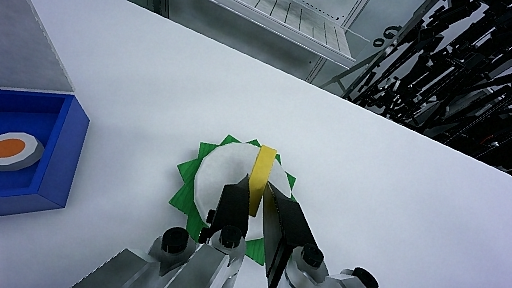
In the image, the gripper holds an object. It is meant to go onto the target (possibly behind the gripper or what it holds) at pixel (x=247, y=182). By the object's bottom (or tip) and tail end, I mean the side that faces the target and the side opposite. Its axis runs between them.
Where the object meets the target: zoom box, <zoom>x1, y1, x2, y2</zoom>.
<zoom>130, 98, 320, 288</zoom>
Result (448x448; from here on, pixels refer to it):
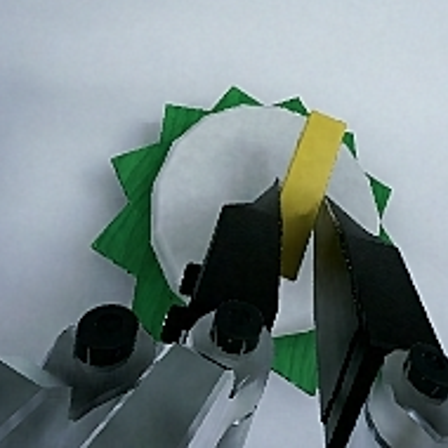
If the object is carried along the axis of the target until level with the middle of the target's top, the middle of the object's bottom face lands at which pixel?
(277, 218)
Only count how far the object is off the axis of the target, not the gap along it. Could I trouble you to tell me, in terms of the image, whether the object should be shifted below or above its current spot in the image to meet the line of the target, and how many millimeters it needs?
Above, 6.6 mm
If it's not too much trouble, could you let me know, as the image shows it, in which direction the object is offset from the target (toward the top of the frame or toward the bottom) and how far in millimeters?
Toward the bottom of the frame, 6.6 mm
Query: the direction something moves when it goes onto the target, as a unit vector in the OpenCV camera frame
[-0.34, 0.54, 0.77]
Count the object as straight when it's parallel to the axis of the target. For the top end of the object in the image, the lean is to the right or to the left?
left
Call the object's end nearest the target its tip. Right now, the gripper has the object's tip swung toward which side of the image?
Right
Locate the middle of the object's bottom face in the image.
(297, 195)
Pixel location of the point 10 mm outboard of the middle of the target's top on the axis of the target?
(287, 186)
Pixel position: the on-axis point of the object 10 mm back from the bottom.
(304, 187)
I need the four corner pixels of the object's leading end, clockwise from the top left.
(304, 121), (338, 135), (289, 283), (249, 267)
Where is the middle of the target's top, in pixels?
(277, 198)
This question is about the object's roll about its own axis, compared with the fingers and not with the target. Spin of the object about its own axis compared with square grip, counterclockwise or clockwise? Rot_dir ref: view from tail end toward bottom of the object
clockwise
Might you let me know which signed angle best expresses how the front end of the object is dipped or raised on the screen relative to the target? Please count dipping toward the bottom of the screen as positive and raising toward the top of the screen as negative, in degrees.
-11°
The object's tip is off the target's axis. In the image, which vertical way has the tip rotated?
Up
